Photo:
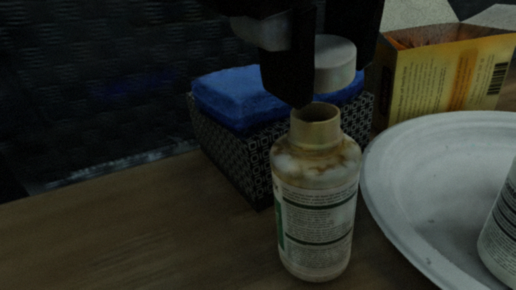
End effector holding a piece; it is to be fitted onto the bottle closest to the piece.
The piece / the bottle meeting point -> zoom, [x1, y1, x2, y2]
[260, 20, 380, 140]
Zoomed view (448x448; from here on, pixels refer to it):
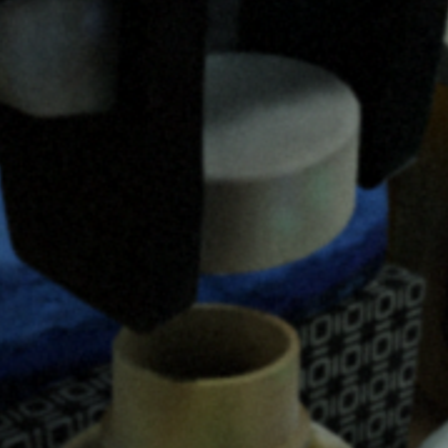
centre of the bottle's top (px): (204, 340)
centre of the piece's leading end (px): (223, 203)
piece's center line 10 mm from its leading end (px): (224, 118)
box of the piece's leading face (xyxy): [99, 139, 354, 277]
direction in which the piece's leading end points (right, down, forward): [0.13, 0.71, 0.70]
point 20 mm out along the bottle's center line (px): (205, 170)
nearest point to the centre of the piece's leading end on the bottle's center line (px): (205, 207)
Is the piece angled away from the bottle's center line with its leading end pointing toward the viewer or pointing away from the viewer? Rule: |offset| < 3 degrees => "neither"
away
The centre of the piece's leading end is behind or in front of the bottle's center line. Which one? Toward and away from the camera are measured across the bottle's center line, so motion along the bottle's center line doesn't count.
behind
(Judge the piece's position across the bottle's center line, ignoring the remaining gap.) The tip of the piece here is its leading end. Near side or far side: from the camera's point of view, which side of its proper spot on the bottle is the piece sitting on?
Far side
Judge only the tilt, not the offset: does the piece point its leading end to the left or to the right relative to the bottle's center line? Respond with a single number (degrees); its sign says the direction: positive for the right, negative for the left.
0
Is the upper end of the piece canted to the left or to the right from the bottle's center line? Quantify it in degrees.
0 degrees
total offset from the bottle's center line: 2 mm
